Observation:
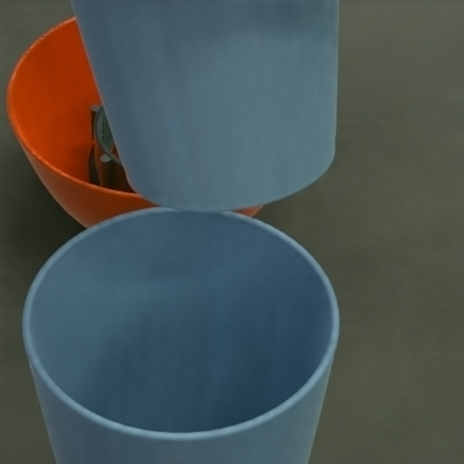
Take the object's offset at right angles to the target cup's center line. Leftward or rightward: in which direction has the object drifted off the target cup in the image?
Rightward
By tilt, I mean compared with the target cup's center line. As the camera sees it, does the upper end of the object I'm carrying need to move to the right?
Yes
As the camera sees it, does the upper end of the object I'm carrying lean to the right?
No
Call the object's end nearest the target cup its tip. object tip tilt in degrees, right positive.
8
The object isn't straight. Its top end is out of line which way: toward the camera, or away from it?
away
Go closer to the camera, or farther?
Closer.
